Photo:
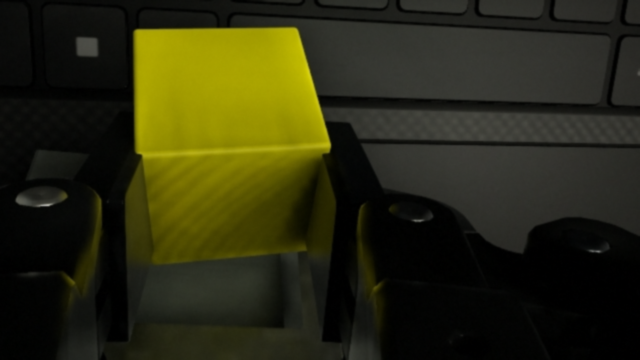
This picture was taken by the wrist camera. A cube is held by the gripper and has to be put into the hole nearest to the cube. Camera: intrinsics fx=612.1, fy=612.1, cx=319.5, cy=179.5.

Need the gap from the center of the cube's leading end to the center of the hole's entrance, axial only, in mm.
3.5
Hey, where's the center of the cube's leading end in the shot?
(224, 194)
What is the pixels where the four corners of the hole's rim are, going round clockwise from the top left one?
(146, 186), (293, 197), (303, 328), (124, 322)
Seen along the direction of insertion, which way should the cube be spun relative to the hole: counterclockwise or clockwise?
It should be spun clockwise.
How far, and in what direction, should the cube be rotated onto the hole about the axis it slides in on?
7 degrees clockwise
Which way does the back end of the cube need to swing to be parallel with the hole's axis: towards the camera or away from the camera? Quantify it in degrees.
5° away
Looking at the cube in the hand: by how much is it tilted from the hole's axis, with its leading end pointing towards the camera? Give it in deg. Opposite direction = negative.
-5
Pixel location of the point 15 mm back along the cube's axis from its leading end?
(225, 141)
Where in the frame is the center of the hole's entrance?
(219, 252)
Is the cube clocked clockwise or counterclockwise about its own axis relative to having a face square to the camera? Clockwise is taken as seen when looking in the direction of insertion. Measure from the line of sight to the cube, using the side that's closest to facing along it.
counterclockwise
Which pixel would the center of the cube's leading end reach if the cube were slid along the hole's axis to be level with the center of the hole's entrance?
(222, 206)
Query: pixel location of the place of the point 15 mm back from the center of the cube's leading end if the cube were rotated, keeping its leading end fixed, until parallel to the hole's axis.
(232, 137)
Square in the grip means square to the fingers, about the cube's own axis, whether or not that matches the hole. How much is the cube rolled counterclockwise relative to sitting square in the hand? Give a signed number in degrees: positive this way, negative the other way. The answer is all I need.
8
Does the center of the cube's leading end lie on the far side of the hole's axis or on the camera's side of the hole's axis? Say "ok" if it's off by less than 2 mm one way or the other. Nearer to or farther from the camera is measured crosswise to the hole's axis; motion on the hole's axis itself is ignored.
far side
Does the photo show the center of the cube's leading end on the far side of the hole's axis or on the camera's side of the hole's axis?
far side
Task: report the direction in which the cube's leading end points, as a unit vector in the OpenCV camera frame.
[-0.13, 0.65, 0.75]
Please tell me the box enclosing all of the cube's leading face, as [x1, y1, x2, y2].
[146, 136, 310, 267]
